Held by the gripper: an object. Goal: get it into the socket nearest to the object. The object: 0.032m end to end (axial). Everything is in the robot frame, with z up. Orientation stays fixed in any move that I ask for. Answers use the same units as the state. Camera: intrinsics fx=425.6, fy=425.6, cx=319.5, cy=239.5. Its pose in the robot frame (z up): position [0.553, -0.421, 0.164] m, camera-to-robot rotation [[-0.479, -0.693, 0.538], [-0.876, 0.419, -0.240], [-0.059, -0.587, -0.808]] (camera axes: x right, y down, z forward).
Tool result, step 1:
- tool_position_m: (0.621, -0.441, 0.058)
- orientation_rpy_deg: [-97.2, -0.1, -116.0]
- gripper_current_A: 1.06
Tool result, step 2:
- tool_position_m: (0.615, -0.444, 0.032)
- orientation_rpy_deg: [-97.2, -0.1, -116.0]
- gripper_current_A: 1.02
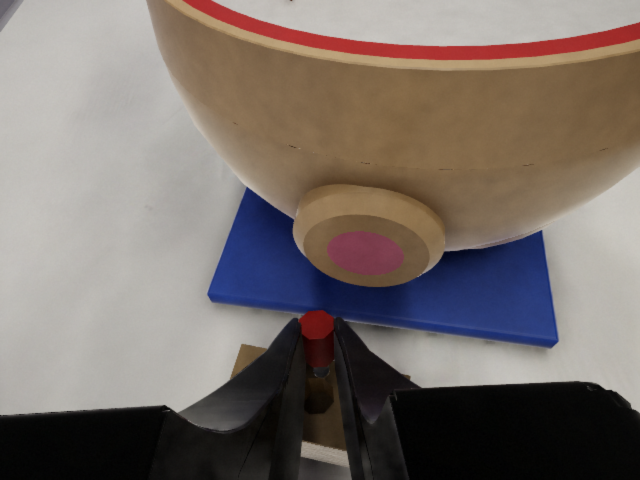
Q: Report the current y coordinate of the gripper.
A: -0.444 m

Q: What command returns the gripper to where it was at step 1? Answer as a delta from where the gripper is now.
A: (0.006, 0.003, 0.026)

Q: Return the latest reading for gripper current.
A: 1.02 A
